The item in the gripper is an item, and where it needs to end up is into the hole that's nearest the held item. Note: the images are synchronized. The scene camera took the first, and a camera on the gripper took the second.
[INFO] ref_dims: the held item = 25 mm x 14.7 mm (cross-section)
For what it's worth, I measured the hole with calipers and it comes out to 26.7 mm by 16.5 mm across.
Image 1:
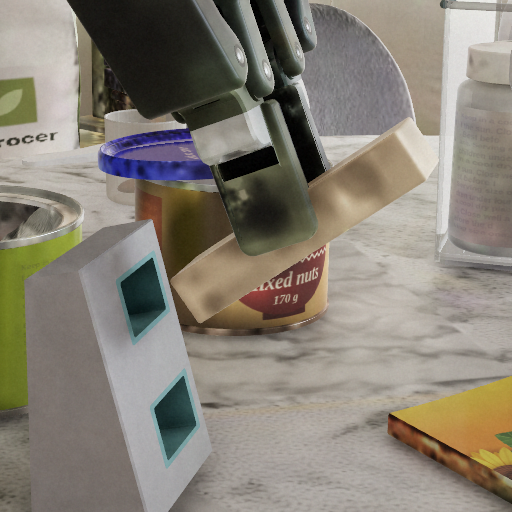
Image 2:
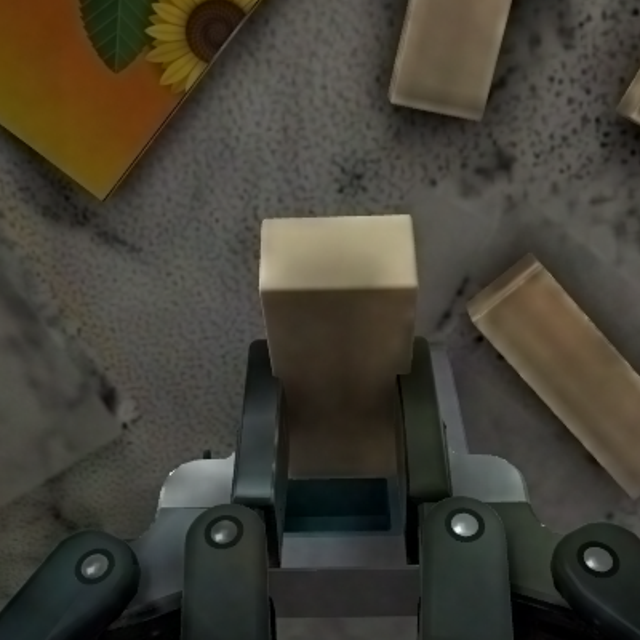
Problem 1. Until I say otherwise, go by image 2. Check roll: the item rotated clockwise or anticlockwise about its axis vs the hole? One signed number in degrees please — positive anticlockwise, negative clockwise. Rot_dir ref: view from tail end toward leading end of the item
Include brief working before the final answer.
Across its leading end, its midline runs from [289, 449] to [399, 447]
Matched to the hole, that would run from [289, 449] to [399, 447]
So it's rolled about 0°
Answer: 0
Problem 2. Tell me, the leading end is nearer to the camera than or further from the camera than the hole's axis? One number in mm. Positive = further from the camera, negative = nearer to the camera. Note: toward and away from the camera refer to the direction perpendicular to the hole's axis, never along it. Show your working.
Image 2: leading end at [344, 448], hole at [332, 503]
Image 1: leading end at [197, 289], hole at [144, 296]
Let g be the gap along the axis, d the offset away from image 2's camera, and s the offset to the right in image 2
s ≈ 3.0 mm
In image 2 it looks 12.0 mm out along the axis: 0.68 g + 0.73 d - 0.01 s = 12.0
In image 1 it looks 0.6 mm across the axis (down is positive): 0.97 d + 0.25 s = 0.6
Solving: g = 17.9 mm, d = -0.2 mm
Answer: -0.2
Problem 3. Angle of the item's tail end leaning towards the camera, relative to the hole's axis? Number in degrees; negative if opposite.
22
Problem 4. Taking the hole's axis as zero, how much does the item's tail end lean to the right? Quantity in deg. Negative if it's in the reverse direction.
0
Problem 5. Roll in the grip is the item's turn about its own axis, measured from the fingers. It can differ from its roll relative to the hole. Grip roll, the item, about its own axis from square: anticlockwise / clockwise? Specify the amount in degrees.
0 deg
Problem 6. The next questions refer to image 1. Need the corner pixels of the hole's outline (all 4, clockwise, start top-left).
[119, 282], [152, 256], [166, 308], [134, 338]
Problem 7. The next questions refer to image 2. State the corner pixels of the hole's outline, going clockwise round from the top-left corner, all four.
[278, 479], [386, 477], [391, 530], [275, 532]
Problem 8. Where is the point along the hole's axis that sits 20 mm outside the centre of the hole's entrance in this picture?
[330, 441]
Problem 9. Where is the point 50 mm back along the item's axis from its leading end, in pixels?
[340, 333]
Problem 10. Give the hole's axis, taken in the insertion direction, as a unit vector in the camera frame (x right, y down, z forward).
[0.04, 0.87, 0.49]
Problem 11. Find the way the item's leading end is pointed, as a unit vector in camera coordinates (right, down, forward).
[0.05, 0.62, 0.78]
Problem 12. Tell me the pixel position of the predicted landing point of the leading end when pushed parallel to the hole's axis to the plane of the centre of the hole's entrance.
[345, 504]
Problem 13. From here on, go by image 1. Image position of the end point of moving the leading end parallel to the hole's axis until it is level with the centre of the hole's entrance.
[140, 299]
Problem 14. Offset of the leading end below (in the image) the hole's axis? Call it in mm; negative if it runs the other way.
0.6
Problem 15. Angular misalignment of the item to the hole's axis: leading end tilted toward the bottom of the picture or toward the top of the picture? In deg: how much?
down, 21 deg
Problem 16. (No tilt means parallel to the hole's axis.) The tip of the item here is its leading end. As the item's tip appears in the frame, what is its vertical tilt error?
Tip tilted down
